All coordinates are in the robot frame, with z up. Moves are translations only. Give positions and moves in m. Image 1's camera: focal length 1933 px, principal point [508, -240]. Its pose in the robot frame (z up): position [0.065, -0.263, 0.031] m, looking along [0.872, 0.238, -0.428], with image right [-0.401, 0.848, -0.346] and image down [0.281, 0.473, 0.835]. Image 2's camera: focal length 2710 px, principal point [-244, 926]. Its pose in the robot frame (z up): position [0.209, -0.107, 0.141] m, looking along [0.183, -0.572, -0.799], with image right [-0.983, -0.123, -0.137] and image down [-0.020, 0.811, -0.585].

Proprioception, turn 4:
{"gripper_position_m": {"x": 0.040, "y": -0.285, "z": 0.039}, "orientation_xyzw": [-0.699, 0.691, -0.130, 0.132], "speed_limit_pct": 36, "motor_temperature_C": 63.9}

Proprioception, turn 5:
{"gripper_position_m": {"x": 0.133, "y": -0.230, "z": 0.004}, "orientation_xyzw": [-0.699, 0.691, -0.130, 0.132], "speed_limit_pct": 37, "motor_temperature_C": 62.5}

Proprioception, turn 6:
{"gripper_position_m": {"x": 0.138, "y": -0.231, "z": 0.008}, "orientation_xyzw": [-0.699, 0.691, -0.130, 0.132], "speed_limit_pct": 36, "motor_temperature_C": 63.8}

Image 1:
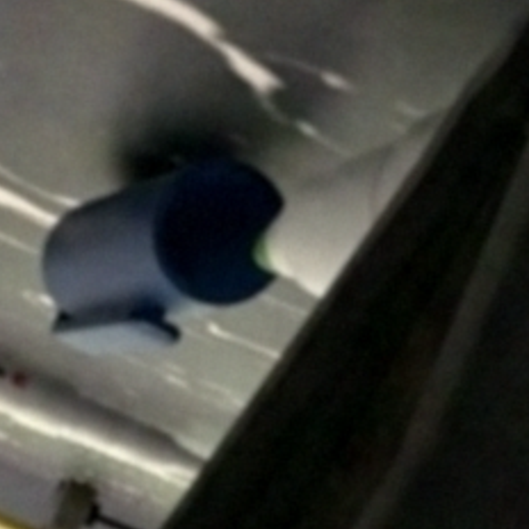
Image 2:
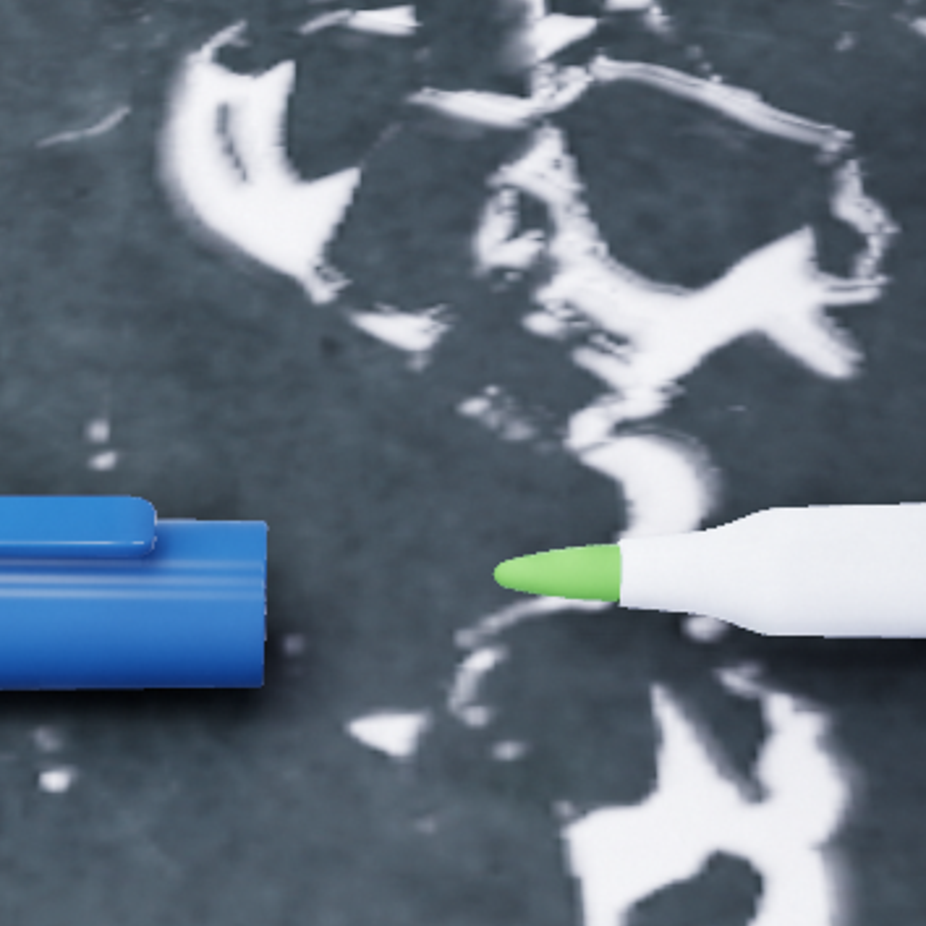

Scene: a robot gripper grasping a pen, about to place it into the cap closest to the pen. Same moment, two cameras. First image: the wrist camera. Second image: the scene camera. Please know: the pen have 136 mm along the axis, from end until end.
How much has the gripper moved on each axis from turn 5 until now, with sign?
{"x": 0.005, "y": -0.001, "z": 0.004}
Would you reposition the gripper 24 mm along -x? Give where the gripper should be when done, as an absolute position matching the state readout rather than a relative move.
{"x": 0.114, "y": -0.231, "z": 0.008}
